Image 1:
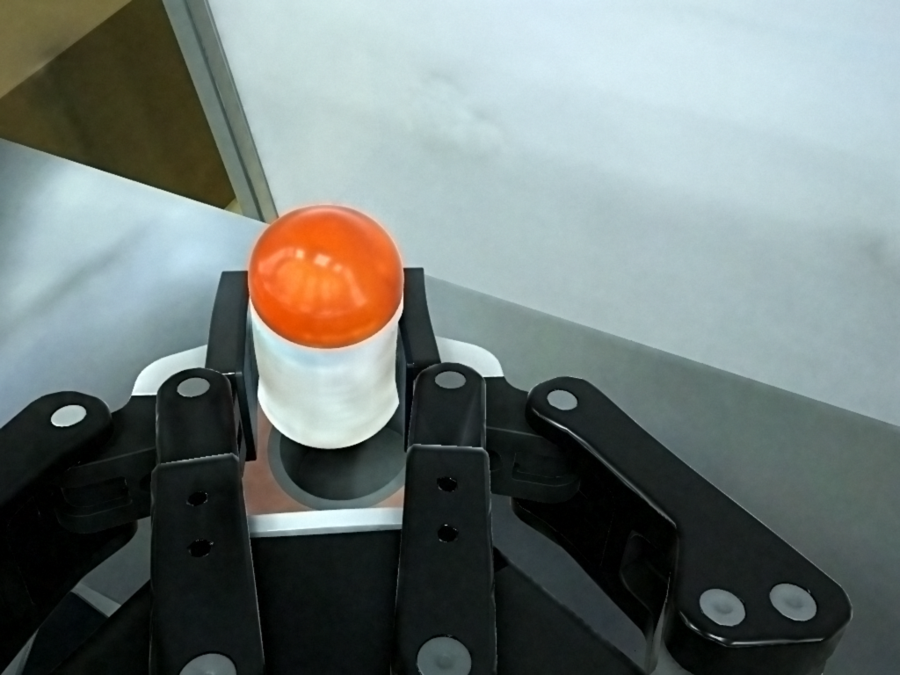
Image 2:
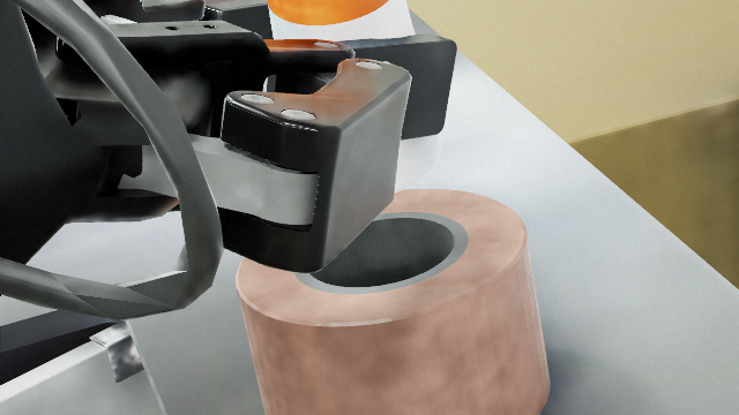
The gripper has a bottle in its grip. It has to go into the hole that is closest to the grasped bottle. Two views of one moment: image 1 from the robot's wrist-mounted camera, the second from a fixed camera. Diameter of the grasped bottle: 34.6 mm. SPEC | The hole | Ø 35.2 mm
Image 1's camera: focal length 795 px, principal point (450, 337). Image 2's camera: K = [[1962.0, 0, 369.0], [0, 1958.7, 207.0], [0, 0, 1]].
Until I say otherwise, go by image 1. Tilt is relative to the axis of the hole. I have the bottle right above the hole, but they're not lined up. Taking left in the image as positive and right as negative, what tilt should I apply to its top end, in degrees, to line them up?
6°
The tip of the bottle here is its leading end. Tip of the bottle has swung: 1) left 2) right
1
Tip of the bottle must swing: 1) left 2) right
2
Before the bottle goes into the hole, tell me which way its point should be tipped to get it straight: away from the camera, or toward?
Toward
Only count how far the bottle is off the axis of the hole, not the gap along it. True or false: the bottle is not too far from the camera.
False
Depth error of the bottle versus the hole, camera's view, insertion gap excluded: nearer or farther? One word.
farther
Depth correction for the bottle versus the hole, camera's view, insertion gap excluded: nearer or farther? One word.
nearer
